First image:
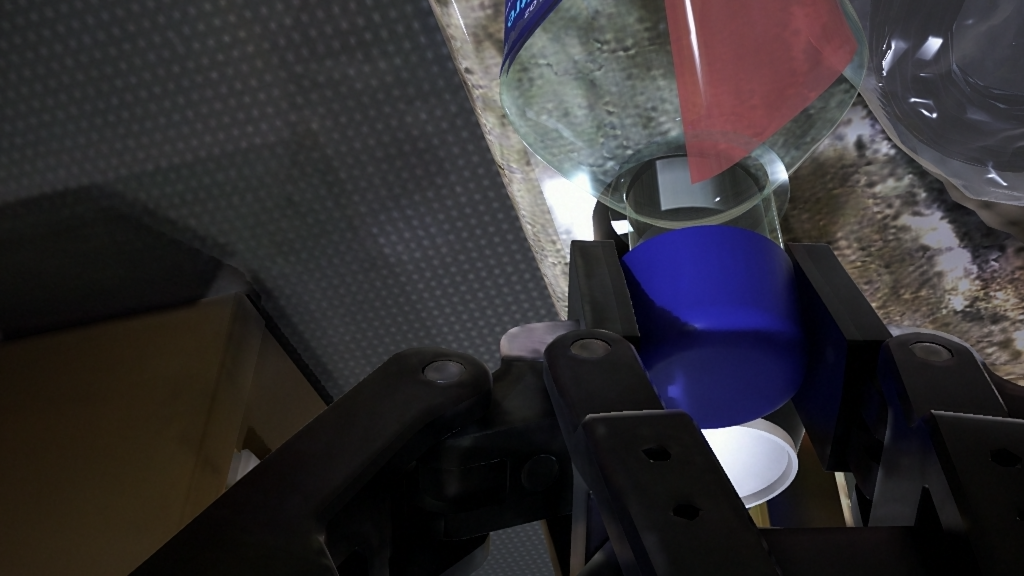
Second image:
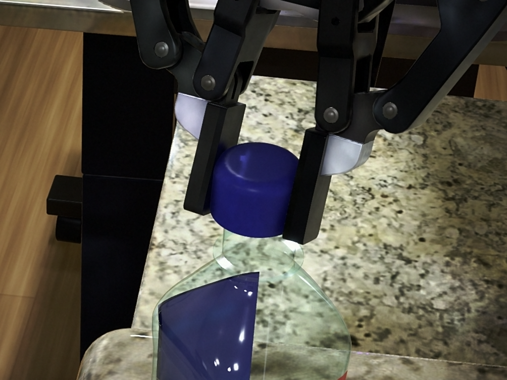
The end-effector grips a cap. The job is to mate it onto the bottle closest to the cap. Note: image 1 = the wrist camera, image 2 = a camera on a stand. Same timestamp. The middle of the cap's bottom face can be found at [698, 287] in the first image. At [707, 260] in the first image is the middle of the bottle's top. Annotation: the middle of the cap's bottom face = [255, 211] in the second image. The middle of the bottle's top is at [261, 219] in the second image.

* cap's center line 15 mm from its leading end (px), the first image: [709, 361]
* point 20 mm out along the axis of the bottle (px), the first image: [721, 356]
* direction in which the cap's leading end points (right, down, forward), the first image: [0.00, -0.77, 0.64]
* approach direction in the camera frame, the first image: [0.02, -0.76, 0.65]
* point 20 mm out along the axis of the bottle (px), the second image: [265, 170]
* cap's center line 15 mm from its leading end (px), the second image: [259, 174]
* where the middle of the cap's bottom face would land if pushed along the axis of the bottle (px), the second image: [254, 221]
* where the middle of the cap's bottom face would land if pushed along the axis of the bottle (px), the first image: [695, 268]

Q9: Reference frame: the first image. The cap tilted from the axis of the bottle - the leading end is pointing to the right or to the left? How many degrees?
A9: 0°

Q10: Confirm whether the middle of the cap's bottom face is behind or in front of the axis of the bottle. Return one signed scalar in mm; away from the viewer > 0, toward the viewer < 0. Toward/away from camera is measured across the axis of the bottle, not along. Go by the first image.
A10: 1.7

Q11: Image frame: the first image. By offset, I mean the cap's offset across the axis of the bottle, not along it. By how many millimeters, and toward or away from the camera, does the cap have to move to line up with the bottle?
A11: 1.7 mm toward the camera.

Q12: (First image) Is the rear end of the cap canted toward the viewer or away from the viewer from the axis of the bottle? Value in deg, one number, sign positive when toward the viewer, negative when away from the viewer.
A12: -1
